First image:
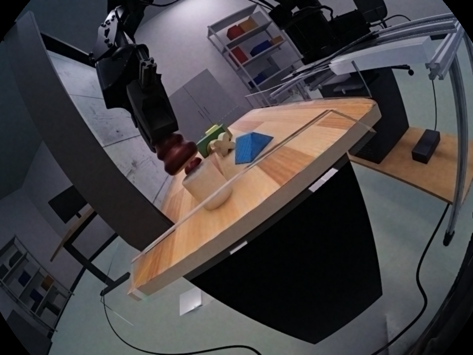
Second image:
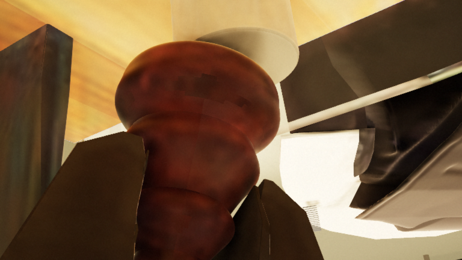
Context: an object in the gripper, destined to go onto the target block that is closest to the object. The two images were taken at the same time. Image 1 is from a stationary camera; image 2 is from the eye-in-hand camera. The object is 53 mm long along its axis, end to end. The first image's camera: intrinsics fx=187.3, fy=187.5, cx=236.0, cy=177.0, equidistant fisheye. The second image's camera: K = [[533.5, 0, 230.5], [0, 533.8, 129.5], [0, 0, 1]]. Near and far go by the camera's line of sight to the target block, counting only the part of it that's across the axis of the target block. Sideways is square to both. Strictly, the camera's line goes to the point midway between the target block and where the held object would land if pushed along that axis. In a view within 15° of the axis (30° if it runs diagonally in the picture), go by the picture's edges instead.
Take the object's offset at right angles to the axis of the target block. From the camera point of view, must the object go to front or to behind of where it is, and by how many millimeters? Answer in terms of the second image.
To behind, 6.7 mm
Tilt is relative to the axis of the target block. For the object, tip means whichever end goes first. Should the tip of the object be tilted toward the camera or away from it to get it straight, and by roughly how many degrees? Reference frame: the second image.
Toward the camera, 7°
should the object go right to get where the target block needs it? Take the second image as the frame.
yes
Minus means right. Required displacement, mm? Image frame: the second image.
-7.8 mm
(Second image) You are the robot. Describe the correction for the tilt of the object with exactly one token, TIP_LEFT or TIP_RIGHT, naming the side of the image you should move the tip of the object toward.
TIP_LEFT
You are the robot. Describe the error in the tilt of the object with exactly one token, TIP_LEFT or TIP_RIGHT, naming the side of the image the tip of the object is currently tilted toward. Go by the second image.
TIP_RIGHT
